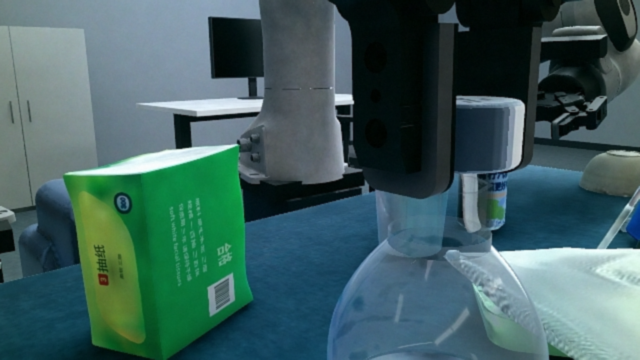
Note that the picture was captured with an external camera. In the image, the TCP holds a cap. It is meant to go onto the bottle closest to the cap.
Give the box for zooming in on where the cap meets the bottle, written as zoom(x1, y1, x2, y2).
zoom(340, 40, 600, 300)
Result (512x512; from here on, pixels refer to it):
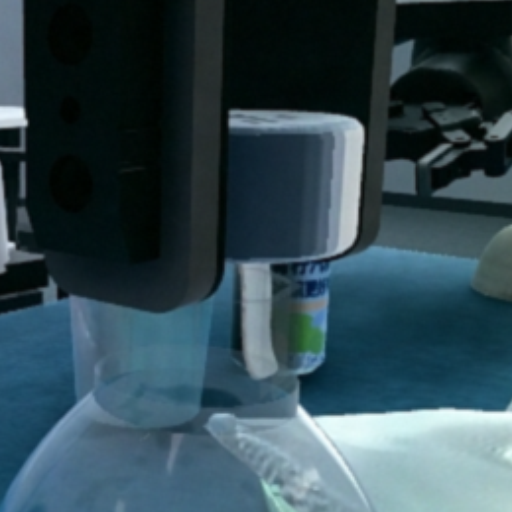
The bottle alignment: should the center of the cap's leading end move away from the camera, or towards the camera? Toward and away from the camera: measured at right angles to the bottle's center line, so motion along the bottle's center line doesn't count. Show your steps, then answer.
Leading end at (229,241), bottle at (198,280)
Gap along the axis ≈ 4.6 mm
Pushed straight on, it lands at (227,276)
Its miss has a component of 5.7 px away from the camera
Scale that way ≈ 1.66 px/mm
Offset = 5.7 / 1.66 = 3.4 mm
Final answer: towards
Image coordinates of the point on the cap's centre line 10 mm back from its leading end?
(232,164)
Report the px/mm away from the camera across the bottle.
1.7
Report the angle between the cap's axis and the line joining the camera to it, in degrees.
79
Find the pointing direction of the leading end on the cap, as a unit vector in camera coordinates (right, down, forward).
[0.01, 0.98, 0.22]
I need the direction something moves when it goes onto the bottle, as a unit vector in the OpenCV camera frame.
[0.01, 0.98, 0.22]
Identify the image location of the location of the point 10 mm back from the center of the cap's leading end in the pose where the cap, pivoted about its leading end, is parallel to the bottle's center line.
(232,164)
